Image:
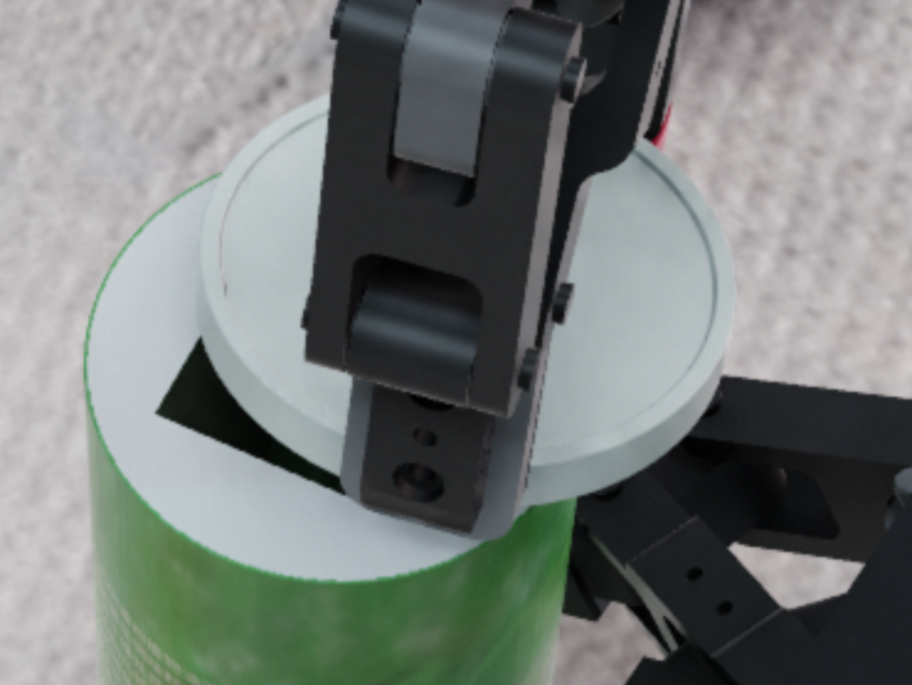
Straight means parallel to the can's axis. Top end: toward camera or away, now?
away
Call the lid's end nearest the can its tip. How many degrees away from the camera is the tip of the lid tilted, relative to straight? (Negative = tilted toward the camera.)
-11°
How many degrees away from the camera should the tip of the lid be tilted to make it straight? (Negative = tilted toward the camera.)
11°
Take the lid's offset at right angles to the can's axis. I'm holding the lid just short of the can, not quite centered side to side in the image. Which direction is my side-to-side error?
Rightward.
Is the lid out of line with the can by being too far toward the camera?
No
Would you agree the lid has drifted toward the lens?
No
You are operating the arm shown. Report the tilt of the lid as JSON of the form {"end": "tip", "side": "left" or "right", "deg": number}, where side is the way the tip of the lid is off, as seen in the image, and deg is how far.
{"end": "tip", "side": "left", "deg": 3}
